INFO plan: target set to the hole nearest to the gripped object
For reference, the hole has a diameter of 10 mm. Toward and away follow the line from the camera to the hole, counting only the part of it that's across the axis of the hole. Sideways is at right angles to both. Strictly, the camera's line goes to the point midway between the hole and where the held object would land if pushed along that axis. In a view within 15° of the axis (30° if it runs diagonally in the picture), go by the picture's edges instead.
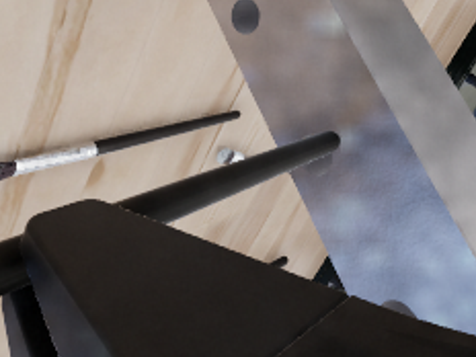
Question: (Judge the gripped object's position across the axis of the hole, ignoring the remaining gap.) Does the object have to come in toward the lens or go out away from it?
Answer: out
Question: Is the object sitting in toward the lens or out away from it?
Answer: in
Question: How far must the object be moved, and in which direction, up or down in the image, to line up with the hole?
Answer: 2 mm down
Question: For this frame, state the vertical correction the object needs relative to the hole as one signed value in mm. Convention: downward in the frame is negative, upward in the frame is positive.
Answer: -2 mm
